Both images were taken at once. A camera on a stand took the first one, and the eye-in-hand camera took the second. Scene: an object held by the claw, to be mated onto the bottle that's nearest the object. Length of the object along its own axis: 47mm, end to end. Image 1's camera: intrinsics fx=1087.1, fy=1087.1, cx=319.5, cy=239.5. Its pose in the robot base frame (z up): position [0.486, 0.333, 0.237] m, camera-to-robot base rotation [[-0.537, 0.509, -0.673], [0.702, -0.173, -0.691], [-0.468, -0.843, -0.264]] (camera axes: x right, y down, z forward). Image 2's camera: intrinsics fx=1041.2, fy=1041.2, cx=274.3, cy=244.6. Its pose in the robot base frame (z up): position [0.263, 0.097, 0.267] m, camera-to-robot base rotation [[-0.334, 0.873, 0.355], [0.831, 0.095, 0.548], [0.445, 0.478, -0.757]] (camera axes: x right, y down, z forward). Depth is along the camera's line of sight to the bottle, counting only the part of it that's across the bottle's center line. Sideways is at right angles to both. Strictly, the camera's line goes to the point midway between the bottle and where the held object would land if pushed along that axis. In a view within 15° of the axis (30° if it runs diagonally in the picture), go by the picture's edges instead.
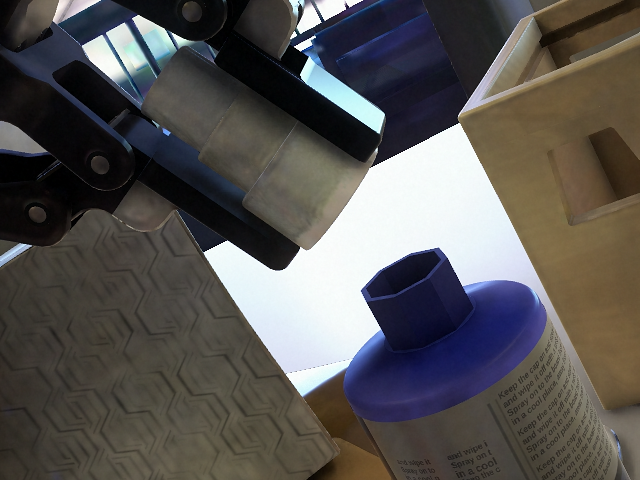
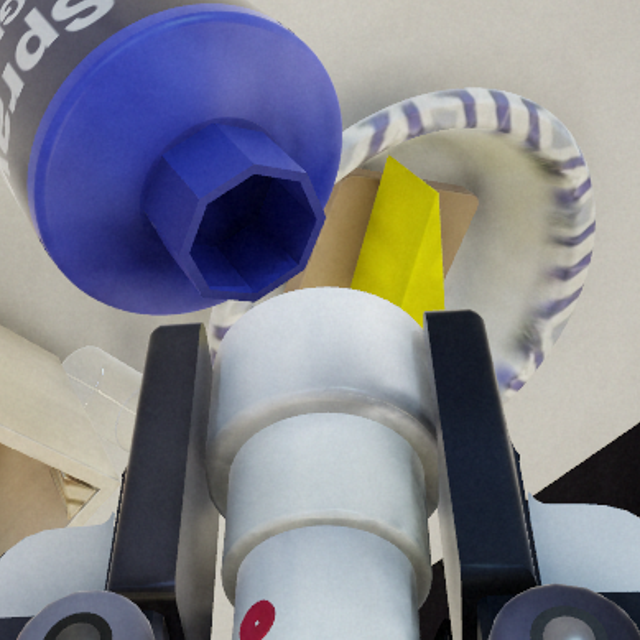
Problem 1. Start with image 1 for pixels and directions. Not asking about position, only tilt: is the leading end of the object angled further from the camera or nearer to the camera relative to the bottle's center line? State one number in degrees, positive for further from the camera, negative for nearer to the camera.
-8
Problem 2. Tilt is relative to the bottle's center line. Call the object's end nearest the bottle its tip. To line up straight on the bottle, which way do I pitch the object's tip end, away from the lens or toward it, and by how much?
Away from the lens, 8°
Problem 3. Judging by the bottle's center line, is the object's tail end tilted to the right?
No
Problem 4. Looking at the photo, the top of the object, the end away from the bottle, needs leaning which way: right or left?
right
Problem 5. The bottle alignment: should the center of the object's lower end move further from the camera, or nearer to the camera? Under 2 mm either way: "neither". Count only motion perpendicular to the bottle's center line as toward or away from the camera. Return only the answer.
Further
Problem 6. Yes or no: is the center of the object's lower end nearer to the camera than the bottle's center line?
Yes
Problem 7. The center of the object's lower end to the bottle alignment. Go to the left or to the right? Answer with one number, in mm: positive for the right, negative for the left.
4
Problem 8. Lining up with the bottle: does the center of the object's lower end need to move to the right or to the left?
Right
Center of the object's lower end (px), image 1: [342, 199]
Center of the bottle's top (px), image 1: [403, 273]
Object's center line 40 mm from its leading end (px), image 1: [189, 94]
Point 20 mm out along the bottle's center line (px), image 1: [362, 198]
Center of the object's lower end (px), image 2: [324, 373]
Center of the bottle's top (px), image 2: [255, 236]
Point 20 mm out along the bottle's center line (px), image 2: [325, 313]
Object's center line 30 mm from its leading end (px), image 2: [329, 577]
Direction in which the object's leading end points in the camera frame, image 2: [0.02, -0.58, 0.82]
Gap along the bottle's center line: 23 mm
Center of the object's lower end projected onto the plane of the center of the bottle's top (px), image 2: [244, 278]
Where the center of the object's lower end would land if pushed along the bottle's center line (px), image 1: [391, 288]
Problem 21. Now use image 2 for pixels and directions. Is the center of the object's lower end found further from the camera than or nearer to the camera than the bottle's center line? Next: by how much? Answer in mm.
Further, 4 mm
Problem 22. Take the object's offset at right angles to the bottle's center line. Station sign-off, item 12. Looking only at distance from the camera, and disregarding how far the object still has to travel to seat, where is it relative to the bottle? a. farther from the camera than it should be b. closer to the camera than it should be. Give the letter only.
a
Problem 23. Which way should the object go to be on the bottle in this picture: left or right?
right
